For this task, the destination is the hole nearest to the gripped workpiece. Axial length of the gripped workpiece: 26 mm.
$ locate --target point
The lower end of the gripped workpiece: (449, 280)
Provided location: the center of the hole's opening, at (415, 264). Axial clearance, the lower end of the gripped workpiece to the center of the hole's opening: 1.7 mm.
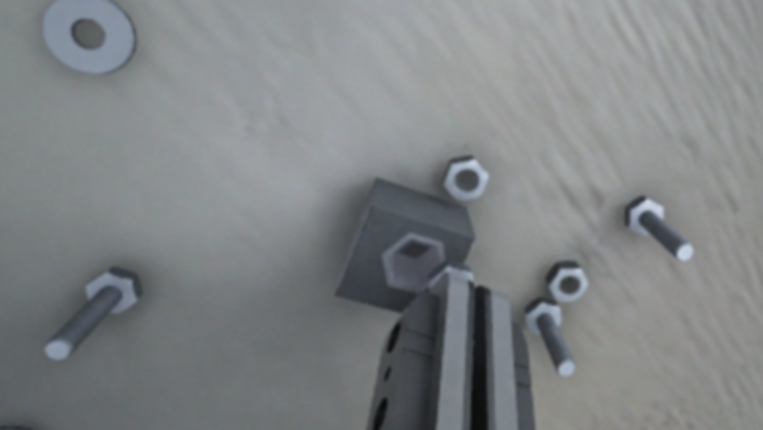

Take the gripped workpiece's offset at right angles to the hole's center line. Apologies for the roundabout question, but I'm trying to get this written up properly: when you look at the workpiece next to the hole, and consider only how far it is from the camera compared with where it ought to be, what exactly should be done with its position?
Move it closer to the camera
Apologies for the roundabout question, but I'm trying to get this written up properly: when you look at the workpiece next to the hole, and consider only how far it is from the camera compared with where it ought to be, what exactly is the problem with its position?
It's too far from the camera
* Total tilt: 2°
